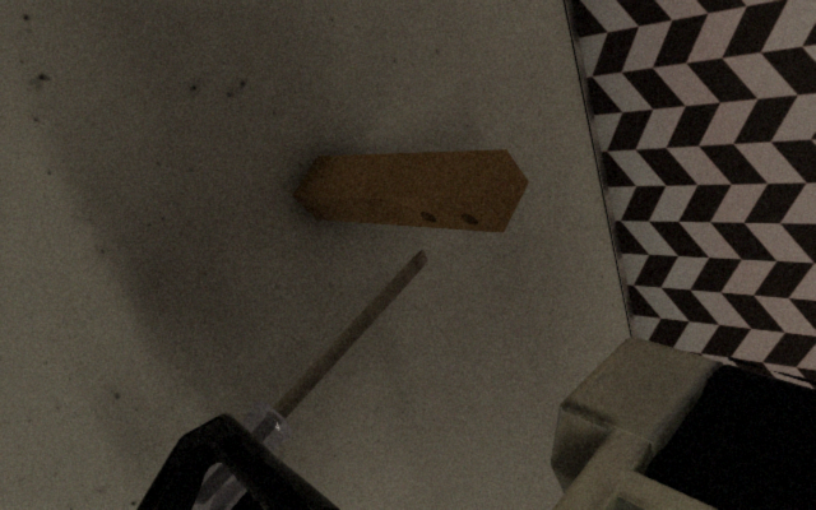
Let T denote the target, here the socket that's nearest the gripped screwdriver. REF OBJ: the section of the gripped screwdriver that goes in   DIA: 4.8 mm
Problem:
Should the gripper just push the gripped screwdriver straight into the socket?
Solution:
No. Swing the gripped screwdriver's tail end 12° right and 11° away from the camera, pivoting on its leading end. Shift the gripped screwdriver 5.1 mm left and 1.5 mm away from the camera. Then push it straight in.
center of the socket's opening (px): (428, 217)
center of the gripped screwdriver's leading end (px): (424, 254)
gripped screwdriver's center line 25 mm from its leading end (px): (377, 305)
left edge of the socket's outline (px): (420, 212)
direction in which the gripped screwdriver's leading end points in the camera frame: [0.59, -0.62, 0.52]
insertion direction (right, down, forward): [0.45, -0.81, 0.36]
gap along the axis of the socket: 13.0 mm
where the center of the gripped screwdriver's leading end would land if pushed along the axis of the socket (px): (442, 222)
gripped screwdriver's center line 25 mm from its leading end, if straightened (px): (389, 320)
